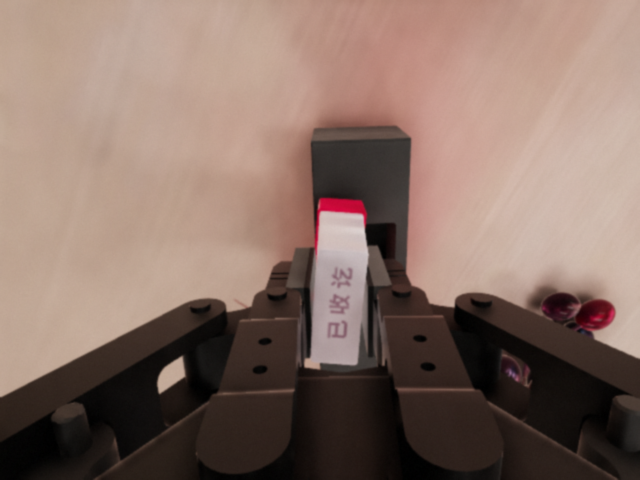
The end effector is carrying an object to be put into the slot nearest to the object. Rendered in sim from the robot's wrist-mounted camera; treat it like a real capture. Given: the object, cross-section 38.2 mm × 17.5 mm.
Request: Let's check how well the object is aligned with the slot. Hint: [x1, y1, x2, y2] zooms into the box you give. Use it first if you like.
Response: [160, 90, 460, 390]
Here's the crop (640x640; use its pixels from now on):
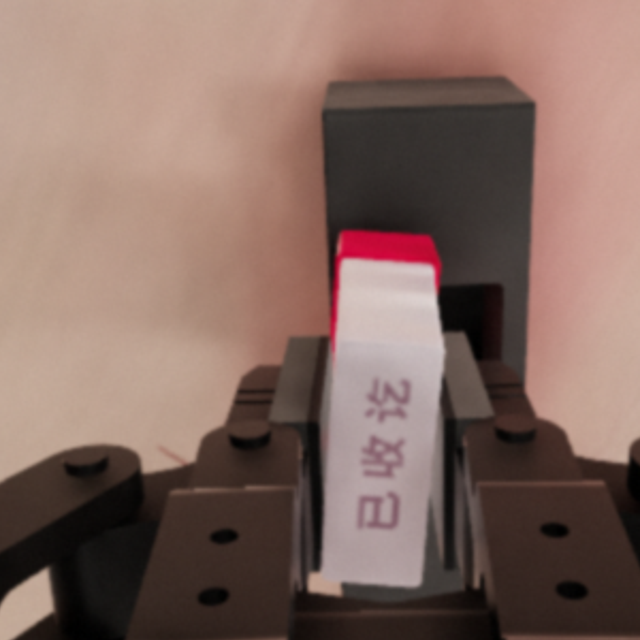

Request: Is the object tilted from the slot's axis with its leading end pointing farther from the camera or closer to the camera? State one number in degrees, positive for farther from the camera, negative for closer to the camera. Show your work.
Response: Leading end at (377, 329)
50 mm back along its center line: (380, 427)
If it were straight, that would be at (383, 456)
The difference has a component of 28.9 px closer to the camera
At about 6.25 px/mm, that's 28.9 / 6.25 = 4.6 mm
Its back end leans asin(4.6 / 50) = 5° that way, so its leading end points farther from the camera
Final answer: +5

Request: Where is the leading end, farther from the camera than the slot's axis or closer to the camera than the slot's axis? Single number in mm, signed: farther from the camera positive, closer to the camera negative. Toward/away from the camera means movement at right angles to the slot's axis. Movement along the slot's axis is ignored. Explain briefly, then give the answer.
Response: Leading end at (377, 329), slot at (451, 380)
Gap along the axis ≈ 3.4 mm
Pushed straight in, it lands at (377, 322)
Its miss has a component of 66.7 px closer to the camera
Scale that way ≈ 4.67 px/mm
Offset = 66.7 / 4.67 = 14.3 mm
Final answer: -14.3

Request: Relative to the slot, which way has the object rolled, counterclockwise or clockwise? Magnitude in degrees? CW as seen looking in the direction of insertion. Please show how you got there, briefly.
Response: Across its leading end, its midline runs from (332, 325) to (422, 333)
Matched to the slot, that would run from (332, 330) to (423, 328)
So it's rolled about 6° clockwise
Final answer: 6° clockwise
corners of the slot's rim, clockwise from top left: (401, 286), (503, 283), (498, 467), (403, 469)
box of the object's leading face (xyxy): [325, 228, 433, 425]
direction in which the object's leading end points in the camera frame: [0.03, -0.27, 0.96]
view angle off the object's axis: 16°
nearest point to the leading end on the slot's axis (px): (453, 387)
